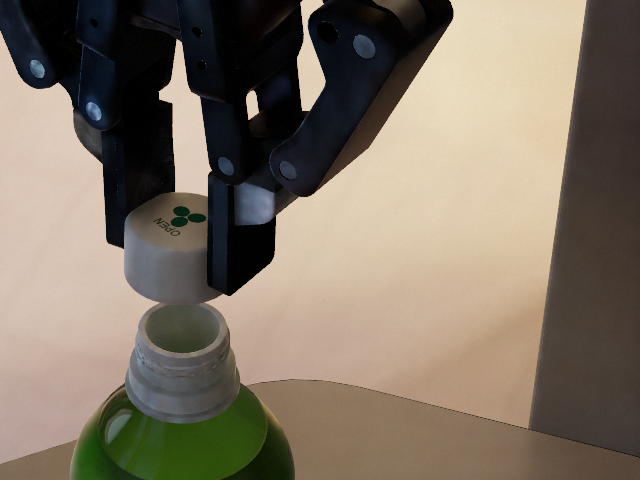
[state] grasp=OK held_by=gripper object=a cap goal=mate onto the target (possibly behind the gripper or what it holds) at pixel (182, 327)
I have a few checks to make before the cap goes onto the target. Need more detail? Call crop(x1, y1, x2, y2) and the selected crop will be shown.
crop(70, 180, 360, 470)
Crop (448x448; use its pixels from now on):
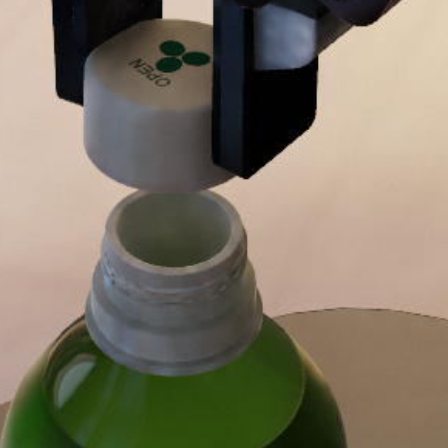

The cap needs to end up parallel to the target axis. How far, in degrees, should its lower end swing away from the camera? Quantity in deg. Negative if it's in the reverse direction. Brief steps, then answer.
If it were straight, the cap would be seen about 49° from end-on
It's seen about 55° from end-on
Its rear end leans 55 - 49 = 6° farther from the camera, so its lower end points closer to the camera
Final answer: 6

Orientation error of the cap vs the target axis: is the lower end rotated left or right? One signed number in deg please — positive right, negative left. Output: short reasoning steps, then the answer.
Lower end at (170, 146)
10 mm back along its center line: (171, 98)
If it were straight, that would be at (170, 101)
The difference has a component of 1.2 px right
At about 5.85 px/mm, that's 1.2 / 5.85 = 0.2 mm
Its rear end leans asin(0.2 / 10) = 1° that way, so its lower end points left
Final answer: -1

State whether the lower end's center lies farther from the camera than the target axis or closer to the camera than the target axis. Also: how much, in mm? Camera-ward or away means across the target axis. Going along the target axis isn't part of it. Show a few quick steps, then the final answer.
Lower end at (170, 146), target at (174, 227)
Gap along the axis ≈ 27.2 mm
Pushed straight on, it lands at (170, 262)
Its miss has a component of 34.3 px closer to the camera
Scale that way ≈ 3.77 px/mm
Offset = 34.3 / 3.77 = 9.1 mm
Final answer: 9.1 mm closer

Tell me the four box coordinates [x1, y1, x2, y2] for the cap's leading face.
[83, 96, 256, 197]
